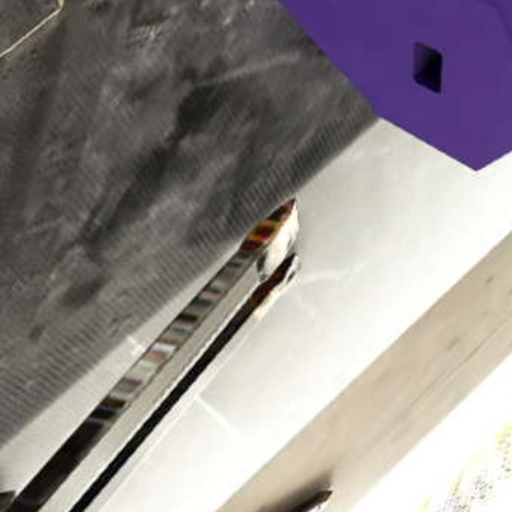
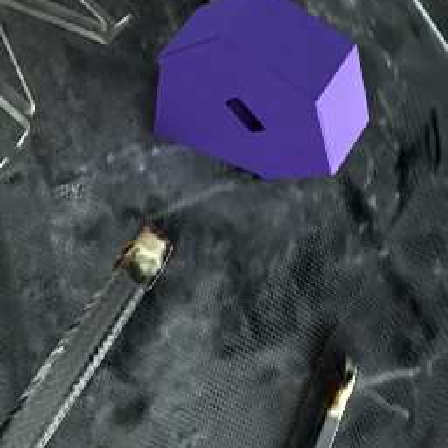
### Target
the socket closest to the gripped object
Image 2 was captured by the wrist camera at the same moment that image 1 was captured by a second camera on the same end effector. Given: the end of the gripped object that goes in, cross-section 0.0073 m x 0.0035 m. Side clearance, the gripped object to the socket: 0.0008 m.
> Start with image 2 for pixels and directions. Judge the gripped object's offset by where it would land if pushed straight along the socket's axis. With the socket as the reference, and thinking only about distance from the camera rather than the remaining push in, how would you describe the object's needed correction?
Further from the camera

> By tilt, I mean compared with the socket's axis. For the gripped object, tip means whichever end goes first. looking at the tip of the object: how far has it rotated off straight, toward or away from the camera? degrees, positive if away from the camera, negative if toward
+9°

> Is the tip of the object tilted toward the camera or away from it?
away

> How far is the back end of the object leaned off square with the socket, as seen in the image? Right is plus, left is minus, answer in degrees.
2°

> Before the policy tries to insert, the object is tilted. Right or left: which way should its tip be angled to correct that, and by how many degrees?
Right, 2 degrees

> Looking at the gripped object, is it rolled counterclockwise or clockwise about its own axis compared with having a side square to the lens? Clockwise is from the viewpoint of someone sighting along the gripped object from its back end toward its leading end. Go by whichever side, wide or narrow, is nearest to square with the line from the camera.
Clockwise
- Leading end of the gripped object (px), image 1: [296, 212]
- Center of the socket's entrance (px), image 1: [427, 67]
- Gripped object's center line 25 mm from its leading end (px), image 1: [187, 337]
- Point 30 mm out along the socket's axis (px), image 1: [287, 191]
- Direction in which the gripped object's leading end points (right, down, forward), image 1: [0.66, -0.69, 0.29]
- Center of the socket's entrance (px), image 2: [244, 115]
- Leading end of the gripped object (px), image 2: [161, 233]
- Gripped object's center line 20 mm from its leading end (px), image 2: [102, 320]
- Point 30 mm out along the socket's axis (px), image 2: [161, 228]
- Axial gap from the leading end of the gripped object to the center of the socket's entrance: 32.6 mm
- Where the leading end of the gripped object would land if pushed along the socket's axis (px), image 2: [254, 107]
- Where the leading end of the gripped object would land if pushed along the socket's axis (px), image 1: [452, 73]

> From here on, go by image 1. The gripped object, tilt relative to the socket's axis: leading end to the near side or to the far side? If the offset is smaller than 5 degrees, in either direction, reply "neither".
Far side

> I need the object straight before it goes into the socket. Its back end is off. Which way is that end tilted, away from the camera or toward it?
Toward the camera.
